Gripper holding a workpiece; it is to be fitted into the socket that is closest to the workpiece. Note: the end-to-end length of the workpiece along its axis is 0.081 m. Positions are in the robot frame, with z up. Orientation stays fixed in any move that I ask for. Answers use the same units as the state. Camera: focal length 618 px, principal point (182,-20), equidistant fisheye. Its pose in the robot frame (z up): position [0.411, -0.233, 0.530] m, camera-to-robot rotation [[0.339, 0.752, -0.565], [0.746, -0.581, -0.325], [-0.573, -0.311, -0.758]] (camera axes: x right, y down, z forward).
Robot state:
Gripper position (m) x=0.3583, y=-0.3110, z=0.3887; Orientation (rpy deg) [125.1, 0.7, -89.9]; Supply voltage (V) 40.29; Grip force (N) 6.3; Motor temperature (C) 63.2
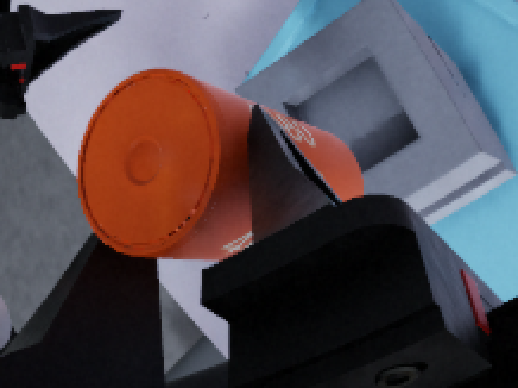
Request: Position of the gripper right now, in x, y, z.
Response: x=0.3583, y=-0.3110, z=0.3887
